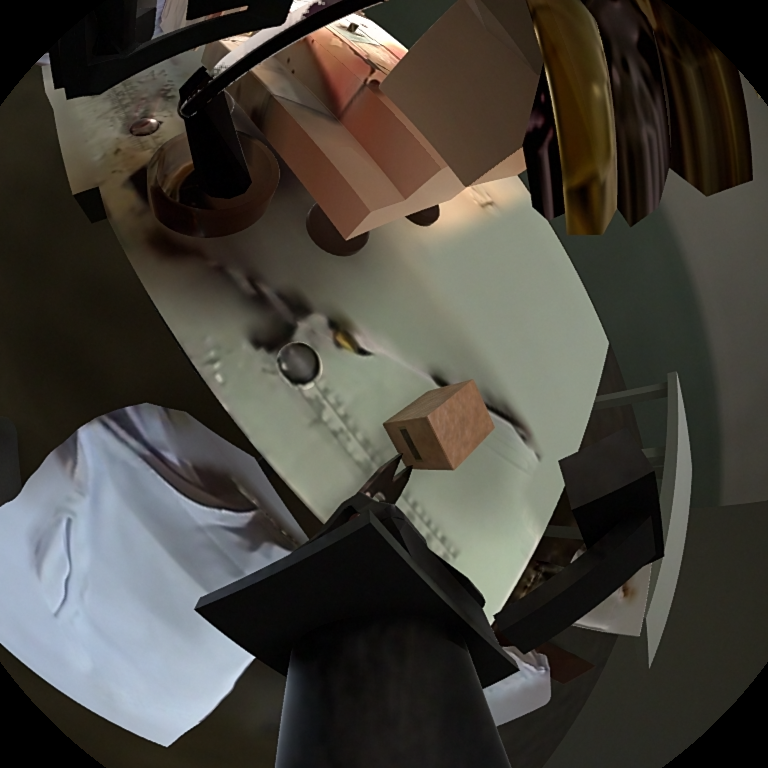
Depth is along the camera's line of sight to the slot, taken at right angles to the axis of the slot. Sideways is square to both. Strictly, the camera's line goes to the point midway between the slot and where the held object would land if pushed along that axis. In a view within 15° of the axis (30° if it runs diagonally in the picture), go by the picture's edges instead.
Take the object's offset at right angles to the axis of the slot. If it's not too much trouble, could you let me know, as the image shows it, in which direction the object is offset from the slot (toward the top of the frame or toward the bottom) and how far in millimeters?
Toward the bottom of the frame, 5.3 mm
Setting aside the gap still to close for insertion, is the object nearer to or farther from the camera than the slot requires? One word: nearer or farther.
farther
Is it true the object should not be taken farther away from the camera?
Yes
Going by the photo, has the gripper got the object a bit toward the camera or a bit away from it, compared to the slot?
A bit away from the camera, 11.8 mm.
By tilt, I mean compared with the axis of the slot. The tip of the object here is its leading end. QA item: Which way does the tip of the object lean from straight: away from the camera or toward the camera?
The tip leans 3° away from the camera.
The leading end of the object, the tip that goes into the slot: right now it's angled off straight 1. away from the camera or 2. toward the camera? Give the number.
1
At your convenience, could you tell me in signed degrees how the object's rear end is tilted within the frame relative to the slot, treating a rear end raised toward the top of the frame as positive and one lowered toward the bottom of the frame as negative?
-12°
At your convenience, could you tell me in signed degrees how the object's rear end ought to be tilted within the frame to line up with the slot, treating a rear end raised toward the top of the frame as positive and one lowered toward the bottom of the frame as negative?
+12°
